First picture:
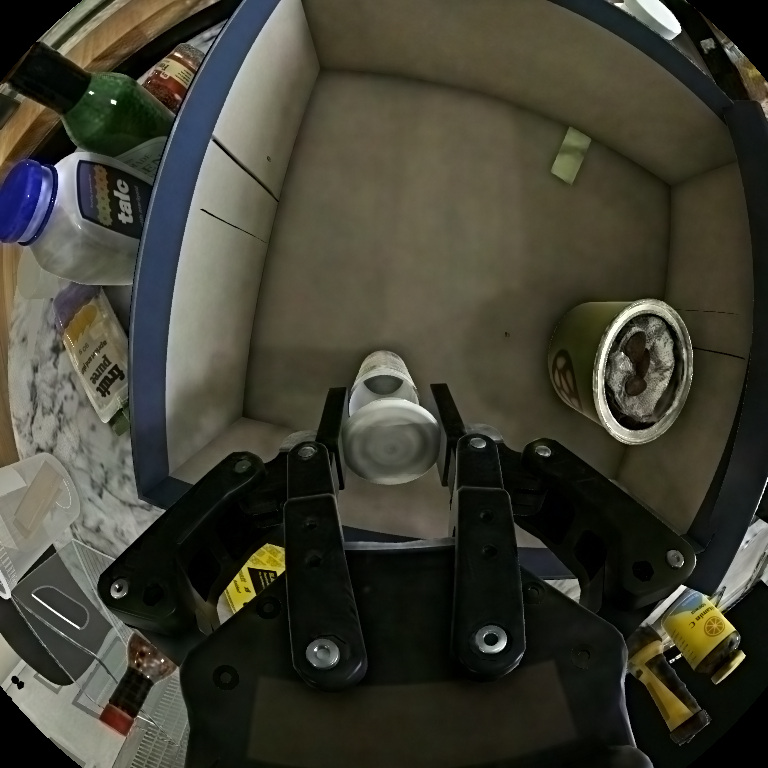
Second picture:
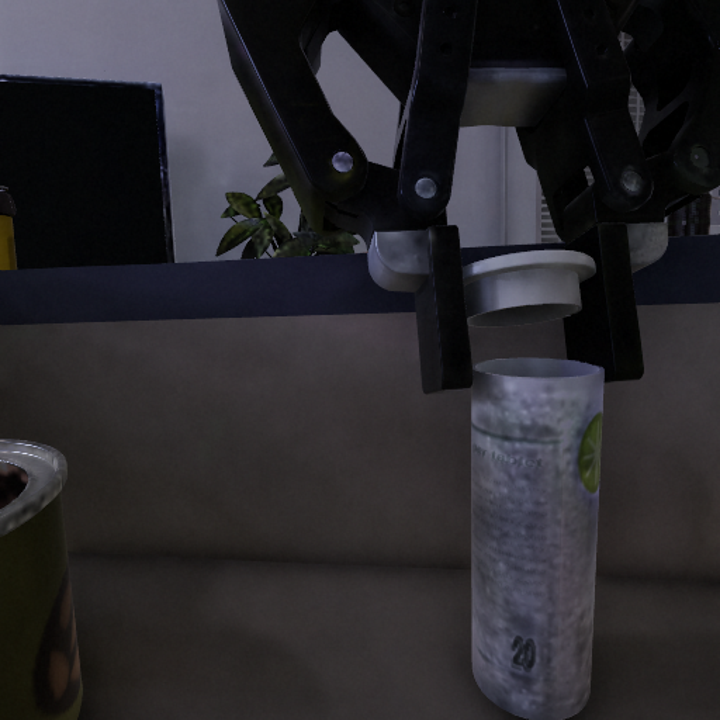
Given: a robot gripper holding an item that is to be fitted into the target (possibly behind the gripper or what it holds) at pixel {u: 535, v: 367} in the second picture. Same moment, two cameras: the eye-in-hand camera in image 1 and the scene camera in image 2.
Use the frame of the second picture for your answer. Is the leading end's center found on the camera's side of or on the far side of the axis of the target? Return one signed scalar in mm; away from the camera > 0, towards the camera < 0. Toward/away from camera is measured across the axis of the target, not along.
3

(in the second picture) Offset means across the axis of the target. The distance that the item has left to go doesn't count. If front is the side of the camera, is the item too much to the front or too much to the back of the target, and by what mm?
Too much to the back, 3 mm.

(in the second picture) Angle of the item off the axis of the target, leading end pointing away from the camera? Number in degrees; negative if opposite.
-14

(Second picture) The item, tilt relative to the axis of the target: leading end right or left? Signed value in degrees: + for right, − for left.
7

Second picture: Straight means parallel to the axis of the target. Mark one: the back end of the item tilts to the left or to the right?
left
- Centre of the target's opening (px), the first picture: [384, 409]
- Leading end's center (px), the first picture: [390, 430]
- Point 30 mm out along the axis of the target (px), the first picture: [384, 437]
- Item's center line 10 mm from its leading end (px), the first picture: [391, 447]
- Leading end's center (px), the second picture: [520, 316]
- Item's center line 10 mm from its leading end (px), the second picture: [516, 276]
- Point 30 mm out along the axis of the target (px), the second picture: [537, 237]
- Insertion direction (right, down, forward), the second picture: [0.03, 0.99, 0.15]
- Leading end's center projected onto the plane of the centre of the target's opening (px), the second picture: [520, 364]
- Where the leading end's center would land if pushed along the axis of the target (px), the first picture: [389, 420]

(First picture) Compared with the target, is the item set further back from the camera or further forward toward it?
Further back

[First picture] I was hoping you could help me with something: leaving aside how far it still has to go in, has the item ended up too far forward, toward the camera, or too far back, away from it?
back

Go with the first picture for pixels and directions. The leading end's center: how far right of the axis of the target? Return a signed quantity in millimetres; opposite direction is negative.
2

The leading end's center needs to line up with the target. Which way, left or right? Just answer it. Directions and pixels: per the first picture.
Left
